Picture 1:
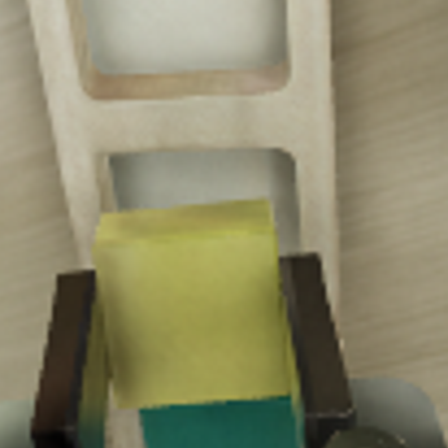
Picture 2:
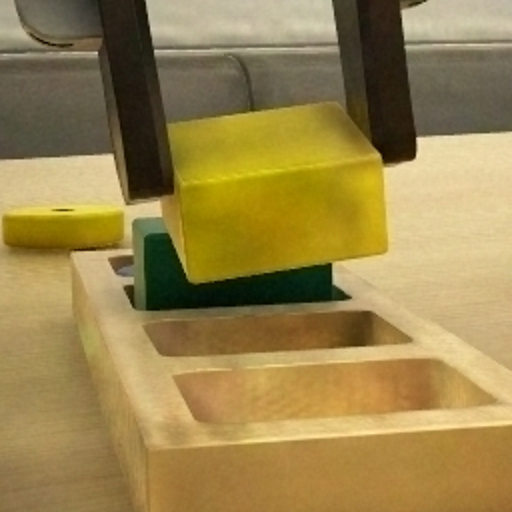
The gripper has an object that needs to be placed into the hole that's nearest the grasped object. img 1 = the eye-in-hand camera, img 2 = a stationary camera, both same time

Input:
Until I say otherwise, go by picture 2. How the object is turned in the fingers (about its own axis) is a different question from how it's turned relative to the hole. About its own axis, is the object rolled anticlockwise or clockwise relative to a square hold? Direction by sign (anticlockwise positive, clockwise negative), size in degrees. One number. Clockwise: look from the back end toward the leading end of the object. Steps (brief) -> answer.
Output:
Across its leading end, its midline runs from (175, 252) to (367, 222)
Square in the fingers, that would run from (174, 251) to (367, 223)
So it's rolled about 1° anticlockwise
So: +1

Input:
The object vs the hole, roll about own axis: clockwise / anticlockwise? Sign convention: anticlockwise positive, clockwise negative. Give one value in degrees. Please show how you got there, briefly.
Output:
Across its leading end, its midline runs from (175, 252) to (367, 222)
Matched to the hole, that would run from (174, 251) to (367, 223)
So it's rolled about 1° anticlockwise
So: +1

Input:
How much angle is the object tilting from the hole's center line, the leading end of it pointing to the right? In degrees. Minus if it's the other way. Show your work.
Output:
Leading end at (272, 237)
10 mm back along its center line: (266, 179)
If it were straight, that would be at (270, 175)
The difference has a component of 4.0 px to the left
At about 6.23 px/mm, that's 4.0 / 6.23 = 0.6 mm
Its back end leans asin(0.6 / 10) = 3° that way, so its leading end points to the right
So: +3

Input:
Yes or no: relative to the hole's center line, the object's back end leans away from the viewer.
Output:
no

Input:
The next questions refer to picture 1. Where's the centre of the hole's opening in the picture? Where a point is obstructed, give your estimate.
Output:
(202, 233)

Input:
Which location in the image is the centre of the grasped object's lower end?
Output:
(193, 282)

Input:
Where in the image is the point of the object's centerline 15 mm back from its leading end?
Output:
(193, 318)

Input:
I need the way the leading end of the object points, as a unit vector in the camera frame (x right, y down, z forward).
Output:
[0.06, -0.28, 0.96]

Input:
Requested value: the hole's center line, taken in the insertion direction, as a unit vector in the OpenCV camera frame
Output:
[0.13, -0.50, 0.85]

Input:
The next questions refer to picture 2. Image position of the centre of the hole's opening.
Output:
(272, 331)

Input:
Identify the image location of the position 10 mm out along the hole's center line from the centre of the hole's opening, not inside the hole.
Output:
(271, 270)

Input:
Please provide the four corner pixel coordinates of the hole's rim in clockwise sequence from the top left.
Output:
(139, 321), (370, 308), (419, 343), (159, 358)

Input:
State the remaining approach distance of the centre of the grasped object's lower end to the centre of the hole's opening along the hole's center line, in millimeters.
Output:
15.4 mm

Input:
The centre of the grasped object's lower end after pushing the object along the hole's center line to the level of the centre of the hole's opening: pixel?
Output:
(275, 331)

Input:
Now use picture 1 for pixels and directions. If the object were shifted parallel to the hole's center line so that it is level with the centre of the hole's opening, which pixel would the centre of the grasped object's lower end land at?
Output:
(200, 235)

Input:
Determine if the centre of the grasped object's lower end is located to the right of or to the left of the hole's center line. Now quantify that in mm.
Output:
left, 0.3 mm

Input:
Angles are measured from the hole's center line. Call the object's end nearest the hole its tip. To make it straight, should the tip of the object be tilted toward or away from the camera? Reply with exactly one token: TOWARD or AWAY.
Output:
TOWARD

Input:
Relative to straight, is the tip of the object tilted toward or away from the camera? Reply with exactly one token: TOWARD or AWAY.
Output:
AWAY
